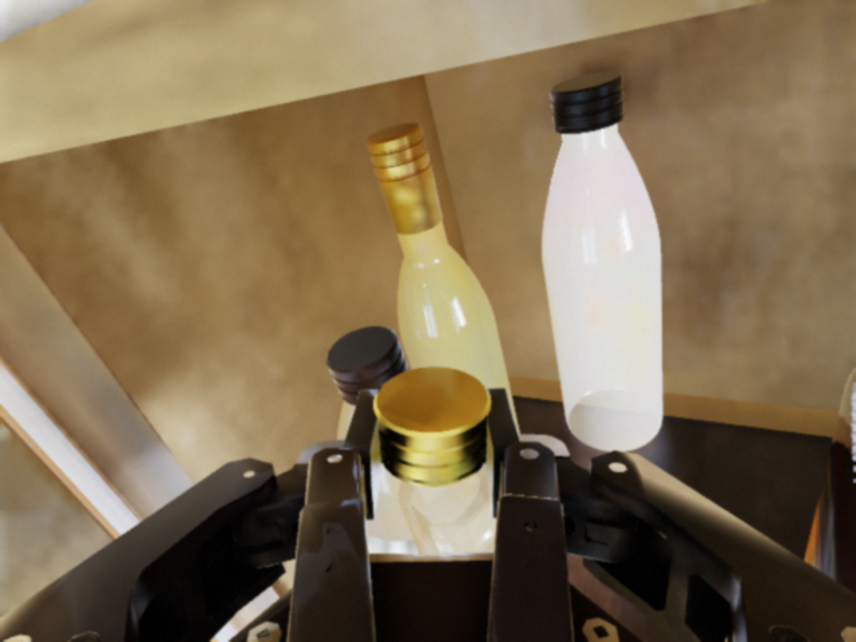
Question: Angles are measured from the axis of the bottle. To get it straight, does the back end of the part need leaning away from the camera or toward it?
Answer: Toward the camera
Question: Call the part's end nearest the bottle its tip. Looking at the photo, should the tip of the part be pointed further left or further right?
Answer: It should be pointed further right.
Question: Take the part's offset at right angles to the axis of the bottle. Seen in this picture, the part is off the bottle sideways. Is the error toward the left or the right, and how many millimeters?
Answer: Toward the left, 1 mm
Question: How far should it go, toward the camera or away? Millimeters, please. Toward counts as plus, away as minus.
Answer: +10 mm
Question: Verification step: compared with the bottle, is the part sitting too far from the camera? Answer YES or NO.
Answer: YES
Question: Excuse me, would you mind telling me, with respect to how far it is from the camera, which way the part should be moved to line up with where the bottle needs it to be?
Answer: Nearer the camera
